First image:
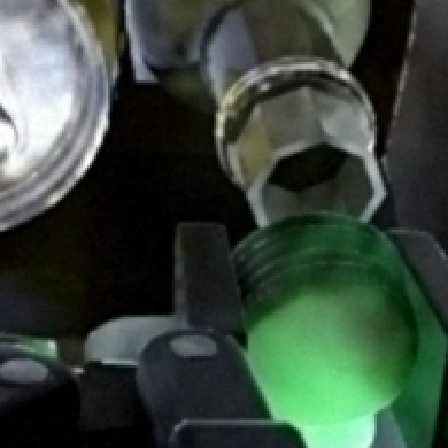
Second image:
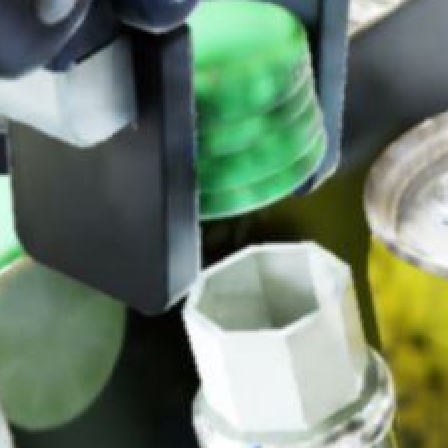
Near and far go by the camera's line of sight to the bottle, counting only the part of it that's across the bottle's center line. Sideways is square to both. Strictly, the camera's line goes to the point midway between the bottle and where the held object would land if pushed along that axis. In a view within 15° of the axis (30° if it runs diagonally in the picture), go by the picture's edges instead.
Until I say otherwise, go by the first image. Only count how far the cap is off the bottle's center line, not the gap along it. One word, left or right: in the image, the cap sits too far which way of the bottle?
left
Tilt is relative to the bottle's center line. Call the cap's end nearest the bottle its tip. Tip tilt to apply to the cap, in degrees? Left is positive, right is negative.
+3°
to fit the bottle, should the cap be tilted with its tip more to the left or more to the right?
left
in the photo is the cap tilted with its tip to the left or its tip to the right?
right
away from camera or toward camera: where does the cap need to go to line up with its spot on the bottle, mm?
toward camera, 3.9 mm
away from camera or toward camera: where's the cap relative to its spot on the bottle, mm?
away from camera, 3.9 mm
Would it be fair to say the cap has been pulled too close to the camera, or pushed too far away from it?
pushed
